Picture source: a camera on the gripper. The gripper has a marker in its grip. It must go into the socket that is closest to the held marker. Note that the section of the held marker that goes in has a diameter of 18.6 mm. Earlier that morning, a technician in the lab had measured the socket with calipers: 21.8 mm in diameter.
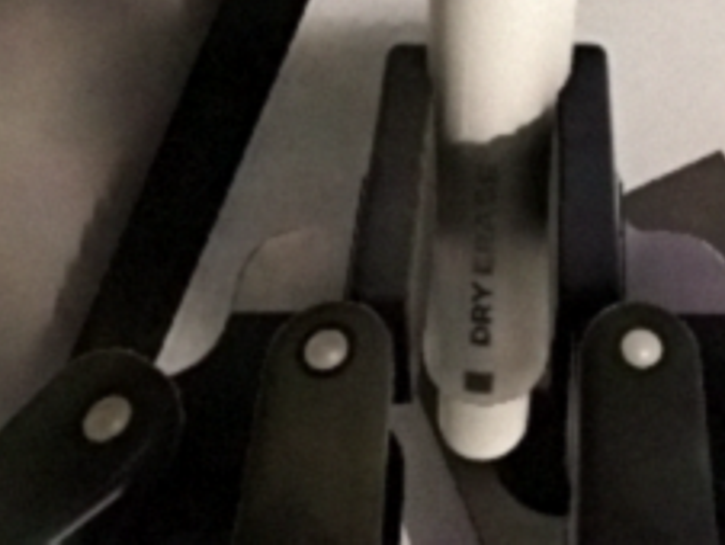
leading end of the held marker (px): [483, 421]
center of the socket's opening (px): [560, 437]
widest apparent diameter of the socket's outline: 150 px
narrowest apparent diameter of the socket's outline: 142 px
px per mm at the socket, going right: 6.6
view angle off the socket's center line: 28 degrees
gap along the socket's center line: 3.7 mm
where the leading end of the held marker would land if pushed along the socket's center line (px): [482, 435]
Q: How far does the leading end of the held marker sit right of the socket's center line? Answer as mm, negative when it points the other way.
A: -11.7
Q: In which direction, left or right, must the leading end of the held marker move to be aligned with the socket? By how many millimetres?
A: right, 11.7 mm
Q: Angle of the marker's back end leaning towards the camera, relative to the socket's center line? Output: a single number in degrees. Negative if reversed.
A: -10
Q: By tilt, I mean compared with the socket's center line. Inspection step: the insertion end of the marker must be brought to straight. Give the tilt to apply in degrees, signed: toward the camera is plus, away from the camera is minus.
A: -10°
